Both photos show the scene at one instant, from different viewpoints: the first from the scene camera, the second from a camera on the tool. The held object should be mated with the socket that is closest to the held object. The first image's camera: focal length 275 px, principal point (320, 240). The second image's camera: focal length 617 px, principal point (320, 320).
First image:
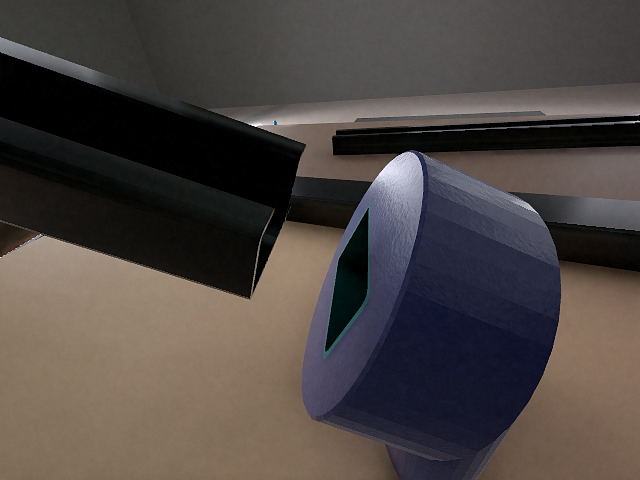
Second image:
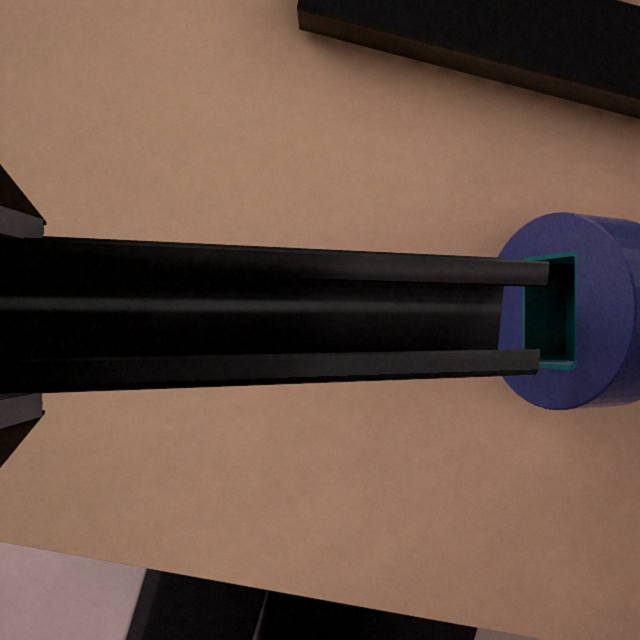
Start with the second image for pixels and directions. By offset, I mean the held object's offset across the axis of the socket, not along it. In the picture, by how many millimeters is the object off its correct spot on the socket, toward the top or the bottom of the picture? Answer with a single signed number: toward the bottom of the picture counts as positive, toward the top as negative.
+1.5 mm
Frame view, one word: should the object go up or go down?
up
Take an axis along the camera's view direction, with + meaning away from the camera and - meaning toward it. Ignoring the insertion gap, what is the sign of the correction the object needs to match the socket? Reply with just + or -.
+
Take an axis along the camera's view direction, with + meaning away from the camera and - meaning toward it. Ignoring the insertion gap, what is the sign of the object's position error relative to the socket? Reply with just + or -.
-
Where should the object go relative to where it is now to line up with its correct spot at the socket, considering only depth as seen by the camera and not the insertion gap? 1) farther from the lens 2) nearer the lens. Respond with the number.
1
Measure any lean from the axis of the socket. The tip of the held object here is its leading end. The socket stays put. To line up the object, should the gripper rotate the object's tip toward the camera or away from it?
Rotate the tip 4° away from the camera.
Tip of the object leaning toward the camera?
Yes
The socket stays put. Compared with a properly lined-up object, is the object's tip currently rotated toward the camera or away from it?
The tip is rotated 4° toward the camera.
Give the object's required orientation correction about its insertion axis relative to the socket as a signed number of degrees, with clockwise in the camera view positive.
-9°
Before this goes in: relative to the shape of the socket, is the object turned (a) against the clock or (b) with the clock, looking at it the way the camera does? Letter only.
b
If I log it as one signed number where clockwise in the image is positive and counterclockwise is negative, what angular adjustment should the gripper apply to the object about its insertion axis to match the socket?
-9°
